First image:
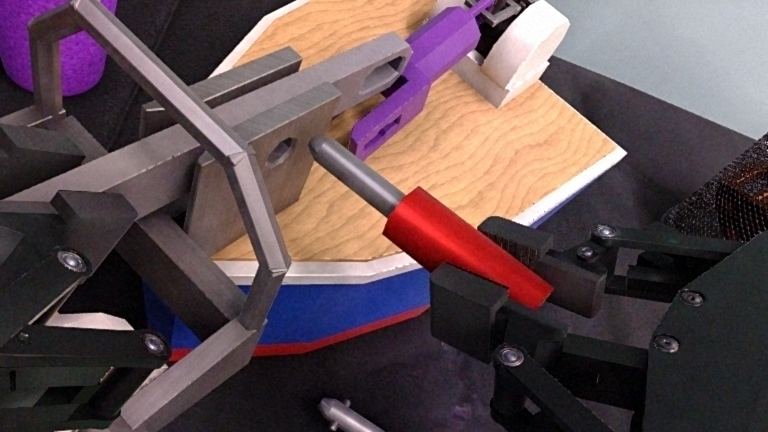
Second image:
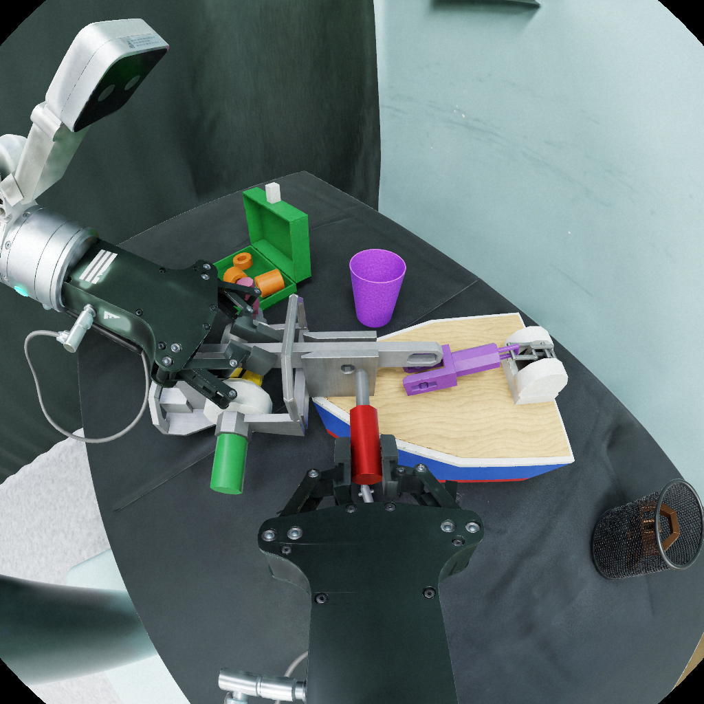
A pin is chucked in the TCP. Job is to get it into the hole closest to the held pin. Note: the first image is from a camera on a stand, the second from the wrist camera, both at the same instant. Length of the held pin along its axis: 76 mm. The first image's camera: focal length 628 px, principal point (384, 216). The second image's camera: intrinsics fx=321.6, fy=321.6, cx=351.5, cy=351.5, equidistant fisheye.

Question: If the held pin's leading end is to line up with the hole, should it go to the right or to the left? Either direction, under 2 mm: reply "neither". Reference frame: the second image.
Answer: Left
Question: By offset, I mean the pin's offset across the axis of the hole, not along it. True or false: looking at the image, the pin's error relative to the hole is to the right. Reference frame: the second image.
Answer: True
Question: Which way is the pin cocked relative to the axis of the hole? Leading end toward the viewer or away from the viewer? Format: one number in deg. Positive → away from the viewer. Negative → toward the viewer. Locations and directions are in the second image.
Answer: 7
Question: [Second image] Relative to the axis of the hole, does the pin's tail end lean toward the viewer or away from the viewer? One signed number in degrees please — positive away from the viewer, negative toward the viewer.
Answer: -7
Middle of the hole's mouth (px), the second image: (347, 368)
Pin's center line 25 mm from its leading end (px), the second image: (362, 401)
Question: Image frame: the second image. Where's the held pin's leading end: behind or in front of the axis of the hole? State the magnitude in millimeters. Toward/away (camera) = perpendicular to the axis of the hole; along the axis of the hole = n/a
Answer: In front, 2.5 mm
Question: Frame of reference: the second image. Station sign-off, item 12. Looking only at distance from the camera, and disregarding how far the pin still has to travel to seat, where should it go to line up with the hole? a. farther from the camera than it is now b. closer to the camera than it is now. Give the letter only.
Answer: a
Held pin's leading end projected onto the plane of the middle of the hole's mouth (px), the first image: (305, 134)
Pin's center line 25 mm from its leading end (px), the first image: (379, 193)
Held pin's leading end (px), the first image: (312, 140)
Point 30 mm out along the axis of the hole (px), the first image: (357, 225)
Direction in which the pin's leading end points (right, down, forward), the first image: [-0.75, -0.60, 0.28]
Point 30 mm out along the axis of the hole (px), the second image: (348, 409)
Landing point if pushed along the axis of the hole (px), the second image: (360, 366)
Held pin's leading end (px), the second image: (360, 370)
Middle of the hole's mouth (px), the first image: (281, 152)
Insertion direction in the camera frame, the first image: [-0.71, -0.68, 0.19]
